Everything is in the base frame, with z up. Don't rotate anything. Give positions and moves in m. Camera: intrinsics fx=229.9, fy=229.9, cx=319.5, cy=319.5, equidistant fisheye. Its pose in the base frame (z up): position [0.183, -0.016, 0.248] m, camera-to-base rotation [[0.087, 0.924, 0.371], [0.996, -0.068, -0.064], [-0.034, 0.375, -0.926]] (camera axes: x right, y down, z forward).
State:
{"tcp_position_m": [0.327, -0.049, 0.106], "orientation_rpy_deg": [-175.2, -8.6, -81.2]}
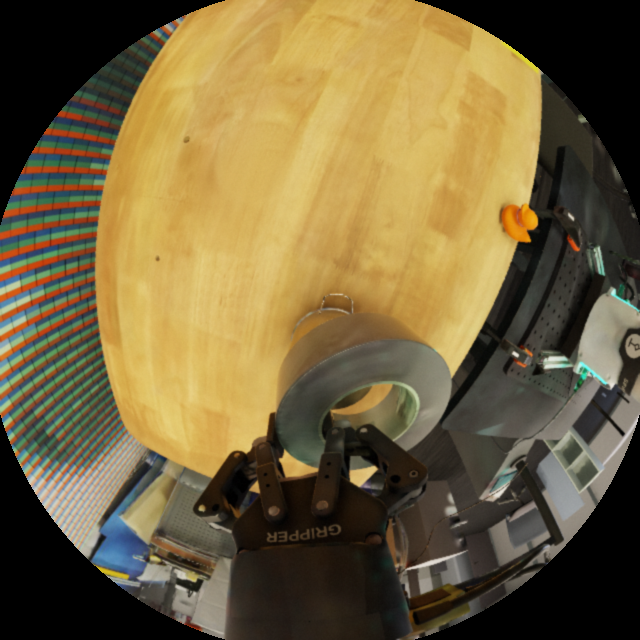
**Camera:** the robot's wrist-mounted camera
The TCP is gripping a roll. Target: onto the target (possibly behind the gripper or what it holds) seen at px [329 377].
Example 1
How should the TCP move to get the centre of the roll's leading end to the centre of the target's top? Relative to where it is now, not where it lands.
[0.001, -0.024, -0.016]
